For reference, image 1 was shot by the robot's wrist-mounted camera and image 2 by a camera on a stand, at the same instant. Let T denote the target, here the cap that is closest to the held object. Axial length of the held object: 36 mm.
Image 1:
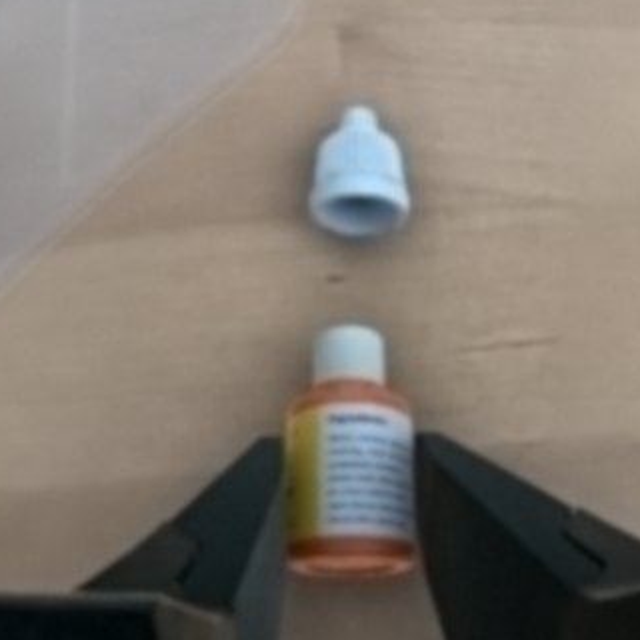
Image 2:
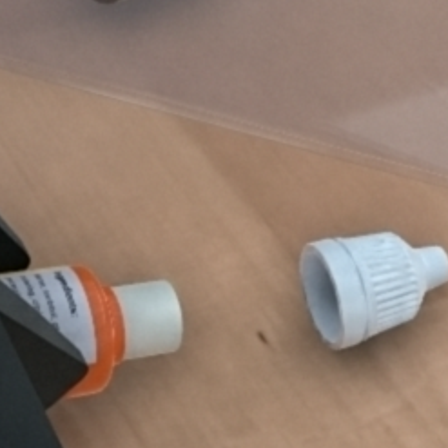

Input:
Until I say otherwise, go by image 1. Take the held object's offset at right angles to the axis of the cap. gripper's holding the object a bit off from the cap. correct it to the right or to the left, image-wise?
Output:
to the right

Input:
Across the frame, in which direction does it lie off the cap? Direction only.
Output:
left

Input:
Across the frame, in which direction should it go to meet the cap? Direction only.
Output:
right

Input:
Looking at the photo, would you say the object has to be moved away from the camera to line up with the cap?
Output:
Yes

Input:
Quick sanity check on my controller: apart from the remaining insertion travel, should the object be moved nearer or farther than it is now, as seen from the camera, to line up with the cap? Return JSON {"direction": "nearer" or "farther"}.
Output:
{"direction": "farther"}

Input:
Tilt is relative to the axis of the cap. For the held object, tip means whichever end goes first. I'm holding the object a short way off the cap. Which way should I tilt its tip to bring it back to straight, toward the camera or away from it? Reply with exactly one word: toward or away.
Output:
toward

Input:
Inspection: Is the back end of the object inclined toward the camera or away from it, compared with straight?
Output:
The back end is inclined 10.2° toward the camera.

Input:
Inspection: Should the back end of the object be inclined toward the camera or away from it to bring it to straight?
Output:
The back end should be inclined 10.2° away from the camera.

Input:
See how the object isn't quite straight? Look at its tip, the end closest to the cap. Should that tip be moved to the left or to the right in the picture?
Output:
Right

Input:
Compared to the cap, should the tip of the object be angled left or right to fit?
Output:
Right.
